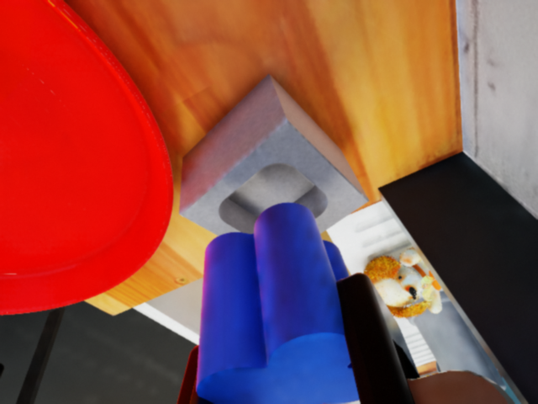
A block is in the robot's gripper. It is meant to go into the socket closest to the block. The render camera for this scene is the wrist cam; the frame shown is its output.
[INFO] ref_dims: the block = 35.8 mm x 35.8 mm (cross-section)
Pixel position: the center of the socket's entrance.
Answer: (274, 208)

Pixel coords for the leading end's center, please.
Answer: (274, 256)

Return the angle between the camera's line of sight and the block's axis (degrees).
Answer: 47.5

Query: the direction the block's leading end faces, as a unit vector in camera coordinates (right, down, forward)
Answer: [-0.11, -0.61, 0.79]

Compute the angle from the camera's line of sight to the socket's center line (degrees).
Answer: 44.9

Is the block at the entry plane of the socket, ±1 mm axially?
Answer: no

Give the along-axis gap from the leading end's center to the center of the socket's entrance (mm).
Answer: 29.8

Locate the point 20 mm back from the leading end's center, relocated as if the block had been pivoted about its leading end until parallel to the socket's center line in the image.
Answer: (287, 315)

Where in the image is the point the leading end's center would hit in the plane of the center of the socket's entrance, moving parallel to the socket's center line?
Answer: (261, 193)

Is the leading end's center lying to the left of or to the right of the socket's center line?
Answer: left

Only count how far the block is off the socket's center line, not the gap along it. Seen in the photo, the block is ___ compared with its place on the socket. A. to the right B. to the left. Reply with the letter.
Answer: B

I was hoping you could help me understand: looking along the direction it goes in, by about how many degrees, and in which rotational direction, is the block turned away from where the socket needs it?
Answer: 10.5° clockwise

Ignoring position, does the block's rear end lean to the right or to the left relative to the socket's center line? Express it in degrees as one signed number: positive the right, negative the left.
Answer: -1.8

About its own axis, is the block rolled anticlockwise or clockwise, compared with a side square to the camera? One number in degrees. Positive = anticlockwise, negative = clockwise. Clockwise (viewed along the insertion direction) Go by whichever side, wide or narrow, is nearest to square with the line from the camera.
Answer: 25.2

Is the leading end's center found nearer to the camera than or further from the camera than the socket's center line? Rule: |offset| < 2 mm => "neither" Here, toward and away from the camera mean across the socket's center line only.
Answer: nearer

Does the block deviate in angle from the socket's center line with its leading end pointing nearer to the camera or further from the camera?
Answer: further

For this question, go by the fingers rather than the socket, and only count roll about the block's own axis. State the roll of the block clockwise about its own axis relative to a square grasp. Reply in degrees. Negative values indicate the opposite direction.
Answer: 0.3
